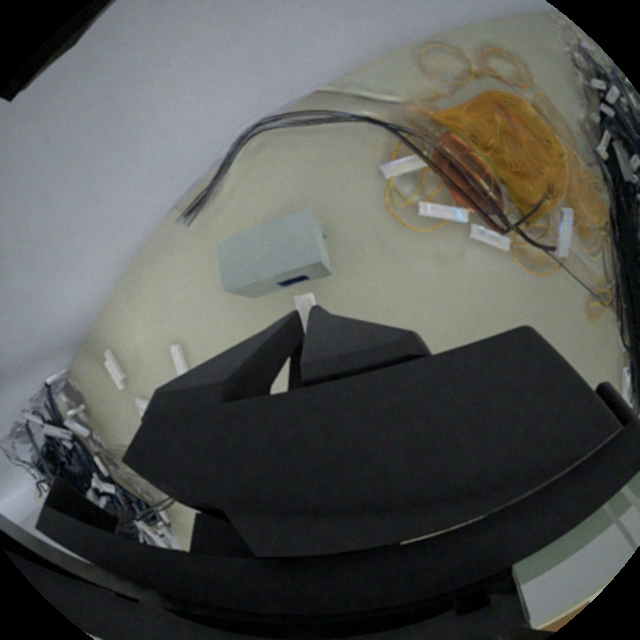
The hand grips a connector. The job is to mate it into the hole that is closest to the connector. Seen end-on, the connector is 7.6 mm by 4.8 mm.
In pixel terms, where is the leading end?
[303, 293]
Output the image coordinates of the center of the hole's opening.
[293, 281]
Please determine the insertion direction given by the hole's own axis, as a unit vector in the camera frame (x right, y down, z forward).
[-0.24, -0.97, 0.08]
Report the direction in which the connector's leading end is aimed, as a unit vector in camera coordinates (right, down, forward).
[-0.24, -0.97, 0.07]
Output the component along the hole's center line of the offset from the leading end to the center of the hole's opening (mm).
7 mm
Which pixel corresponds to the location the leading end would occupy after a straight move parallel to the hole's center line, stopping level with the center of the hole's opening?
[299, 278]
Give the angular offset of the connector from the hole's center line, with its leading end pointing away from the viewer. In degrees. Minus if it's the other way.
0
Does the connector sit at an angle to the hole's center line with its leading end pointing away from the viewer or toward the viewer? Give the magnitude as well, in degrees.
0 degrees
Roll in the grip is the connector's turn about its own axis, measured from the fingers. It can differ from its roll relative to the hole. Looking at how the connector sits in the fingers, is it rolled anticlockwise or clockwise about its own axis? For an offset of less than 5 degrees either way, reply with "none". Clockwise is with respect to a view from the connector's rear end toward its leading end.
anticlockwise
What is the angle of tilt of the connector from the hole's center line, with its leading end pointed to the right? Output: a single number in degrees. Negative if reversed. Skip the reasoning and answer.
0
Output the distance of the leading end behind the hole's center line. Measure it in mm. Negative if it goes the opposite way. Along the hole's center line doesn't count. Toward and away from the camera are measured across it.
-2
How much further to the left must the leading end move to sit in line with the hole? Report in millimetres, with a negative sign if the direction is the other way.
3
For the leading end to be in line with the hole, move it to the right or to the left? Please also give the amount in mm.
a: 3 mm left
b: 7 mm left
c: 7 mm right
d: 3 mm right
a
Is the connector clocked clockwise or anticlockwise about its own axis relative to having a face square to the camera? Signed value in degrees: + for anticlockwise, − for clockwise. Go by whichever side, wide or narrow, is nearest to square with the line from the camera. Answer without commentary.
23
